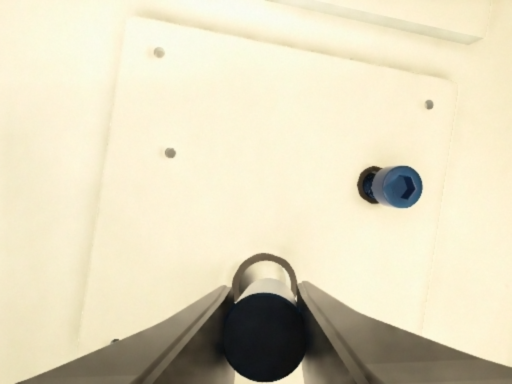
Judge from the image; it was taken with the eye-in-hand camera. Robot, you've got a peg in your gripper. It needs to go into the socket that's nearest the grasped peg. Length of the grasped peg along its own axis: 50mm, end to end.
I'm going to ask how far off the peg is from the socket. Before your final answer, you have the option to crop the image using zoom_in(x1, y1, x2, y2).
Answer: zoom_in(180, 174, 390, 384)
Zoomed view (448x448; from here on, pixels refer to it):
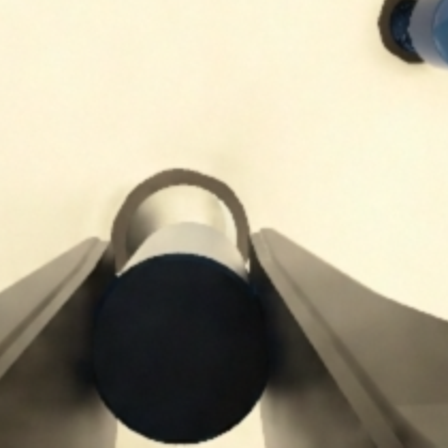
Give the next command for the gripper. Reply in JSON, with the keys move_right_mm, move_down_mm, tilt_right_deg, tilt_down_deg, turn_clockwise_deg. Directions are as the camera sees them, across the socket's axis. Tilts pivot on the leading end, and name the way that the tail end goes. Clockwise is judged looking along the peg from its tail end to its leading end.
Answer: {"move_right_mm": 1.8, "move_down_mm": -1.9, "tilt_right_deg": 12, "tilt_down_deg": 9, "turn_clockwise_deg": 0}
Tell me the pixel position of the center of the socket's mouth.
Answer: (182, 241)
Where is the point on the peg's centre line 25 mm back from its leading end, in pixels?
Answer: (184, 307)
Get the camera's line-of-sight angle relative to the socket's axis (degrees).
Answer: 17°
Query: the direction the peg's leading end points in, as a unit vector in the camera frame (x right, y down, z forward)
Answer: [0.04, 0.13, 0.99]
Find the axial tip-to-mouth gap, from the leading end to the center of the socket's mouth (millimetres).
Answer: 14.6 mm
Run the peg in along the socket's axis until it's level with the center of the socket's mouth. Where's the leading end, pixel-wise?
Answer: (169, 254)
